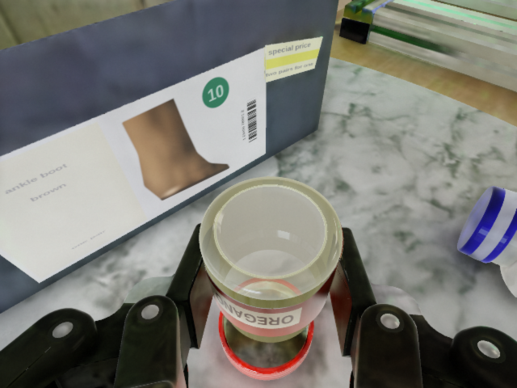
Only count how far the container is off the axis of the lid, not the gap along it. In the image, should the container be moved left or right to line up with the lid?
Left

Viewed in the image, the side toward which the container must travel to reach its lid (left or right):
Left

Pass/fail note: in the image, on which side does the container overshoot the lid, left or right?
Right

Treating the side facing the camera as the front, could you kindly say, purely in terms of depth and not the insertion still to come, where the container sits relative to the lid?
Behind it

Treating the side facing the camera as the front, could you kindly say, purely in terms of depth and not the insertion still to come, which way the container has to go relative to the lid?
Toward the front

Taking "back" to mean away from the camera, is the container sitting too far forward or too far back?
too far back
